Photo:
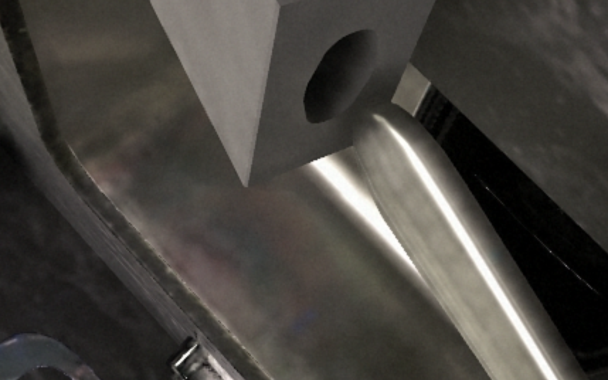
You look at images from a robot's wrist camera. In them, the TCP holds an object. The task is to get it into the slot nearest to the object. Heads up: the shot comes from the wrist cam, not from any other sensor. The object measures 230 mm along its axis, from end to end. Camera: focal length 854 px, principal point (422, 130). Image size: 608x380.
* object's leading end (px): (361, 109)
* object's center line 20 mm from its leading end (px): (439, 228)
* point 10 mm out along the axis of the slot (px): (376, 142)
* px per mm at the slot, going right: 7.7
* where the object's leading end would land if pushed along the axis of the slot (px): (355, 99)
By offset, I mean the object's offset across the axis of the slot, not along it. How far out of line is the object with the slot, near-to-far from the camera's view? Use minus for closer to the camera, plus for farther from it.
+9 mm
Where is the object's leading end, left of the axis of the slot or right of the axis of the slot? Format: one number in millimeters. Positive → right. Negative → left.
0
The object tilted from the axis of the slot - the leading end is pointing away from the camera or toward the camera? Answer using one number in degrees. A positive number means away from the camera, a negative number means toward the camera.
-2.1
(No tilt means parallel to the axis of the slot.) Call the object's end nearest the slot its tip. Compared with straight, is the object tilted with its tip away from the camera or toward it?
It's tilted with its tip toward the camera.
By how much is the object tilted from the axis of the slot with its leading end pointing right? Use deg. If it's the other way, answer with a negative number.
-3.2
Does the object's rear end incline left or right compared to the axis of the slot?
right
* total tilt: 3.8°
